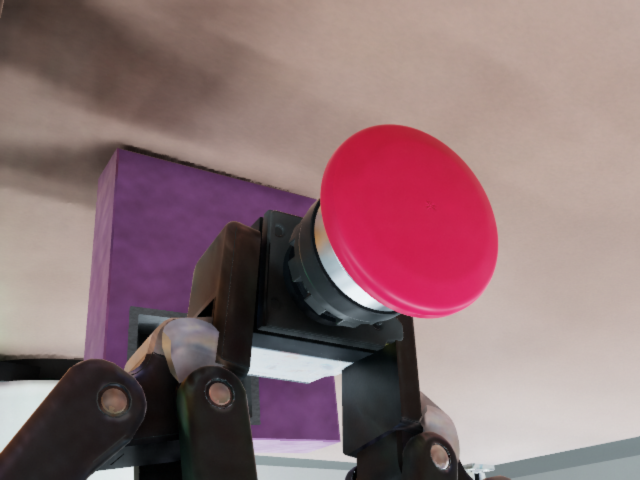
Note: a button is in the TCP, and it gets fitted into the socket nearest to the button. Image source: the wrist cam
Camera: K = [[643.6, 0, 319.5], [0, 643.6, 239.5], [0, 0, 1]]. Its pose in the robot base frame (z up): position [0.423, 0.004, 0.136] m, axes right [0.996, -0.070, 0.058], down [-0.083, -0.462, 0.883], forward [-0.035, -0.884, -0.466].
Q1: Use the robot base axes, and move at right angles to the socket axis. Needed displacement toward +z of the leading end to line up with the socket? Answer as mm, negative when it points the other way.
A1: 3.4
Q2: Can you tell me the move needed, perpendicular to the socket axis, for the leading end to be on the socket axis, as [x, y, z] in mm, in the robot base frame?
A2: [-3.8, 2.9, 3.4]
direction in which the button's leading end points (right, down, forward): [-0.48, 0.38, 0.79]
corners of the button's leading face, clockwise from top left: [207, 268], [308, 289], [306, 384], [197, 369]
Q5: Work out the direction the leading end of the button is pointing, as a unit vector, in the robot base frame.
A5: [-0.54, -0.84, -0.06]
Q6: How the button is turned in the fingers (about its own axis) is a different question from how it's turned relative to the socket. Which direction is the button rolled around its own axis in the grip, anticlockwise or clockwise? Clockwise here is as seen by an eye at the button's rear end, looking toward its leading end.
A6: anticlockwise
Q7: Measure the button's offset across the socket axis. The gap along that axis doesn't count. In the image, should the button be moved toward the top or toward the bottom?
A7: Bottom
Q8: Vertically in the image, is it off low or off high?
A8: High
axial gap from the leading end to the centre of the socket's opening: 30.6 mm
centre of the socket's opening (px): [196, 366]
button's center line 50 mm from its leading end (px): [347, 263]
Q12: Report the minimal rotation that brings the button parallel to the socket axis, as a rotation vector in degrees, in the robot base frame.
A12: [-3, 2, -5]
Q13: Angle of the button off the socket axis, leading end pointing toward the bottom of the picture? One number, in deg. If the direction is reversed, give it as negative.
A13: -4
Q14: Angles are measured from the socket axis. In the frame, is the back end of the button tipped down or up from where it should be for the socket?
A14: down
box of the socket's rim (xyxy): [134, 313, 252, 417]
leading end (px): [256, 326]
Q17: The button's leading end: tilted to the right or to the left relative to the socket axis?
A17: right
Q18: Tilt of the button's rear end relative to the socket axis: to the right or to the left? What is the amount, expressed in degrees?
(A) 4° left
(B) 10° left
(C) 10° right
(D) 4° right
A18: A
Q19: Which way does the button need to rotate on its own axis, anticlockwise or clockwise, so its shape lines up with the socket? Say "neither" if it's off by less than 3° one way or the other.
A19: anticlockwise
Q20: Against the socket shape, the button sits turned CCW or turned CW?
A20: CW
